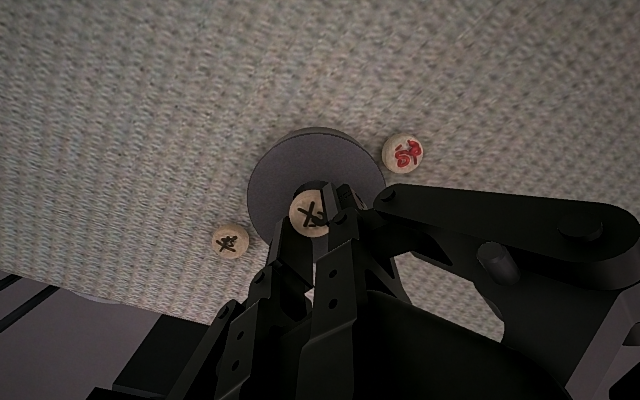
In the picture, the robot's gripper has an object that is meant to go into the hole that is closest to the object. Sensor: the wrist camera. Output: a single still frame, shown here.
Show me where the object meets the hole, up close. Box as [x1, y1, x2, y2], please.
[240, 150, 350, 260]
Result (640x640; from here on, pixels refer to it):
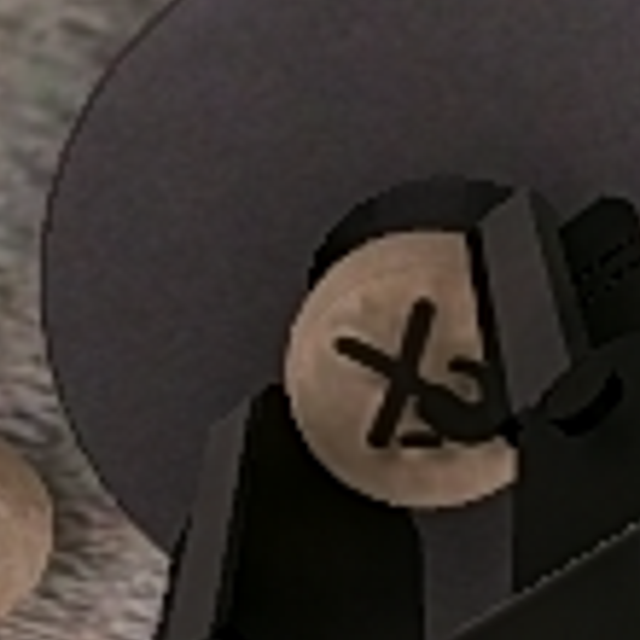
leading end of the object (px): (425, 342)
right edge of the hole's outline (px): (597, 320)
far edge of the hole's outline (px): (447, 450)
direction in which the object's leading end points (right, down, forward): [-0.05, -0.42, 0.90]
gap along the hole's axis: 12 mm
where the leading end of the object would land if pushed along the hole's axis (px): (426, 297)
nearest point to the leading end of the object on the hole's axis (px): (450, 364)
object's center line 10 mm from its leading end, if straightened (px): (424, 388)
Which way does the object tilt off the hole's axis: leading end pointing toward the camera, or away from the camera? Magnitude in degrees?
toward, 3.7°
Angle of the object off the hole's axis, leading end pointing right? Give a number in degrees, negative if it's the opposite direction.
-2.1
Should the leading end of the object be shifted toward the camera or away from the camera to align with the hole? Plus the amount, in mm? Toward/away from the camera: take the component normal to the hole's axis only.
away, 2 mm
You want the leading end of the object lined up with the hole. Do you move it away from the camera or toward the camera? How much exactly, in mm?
away, 2 mm
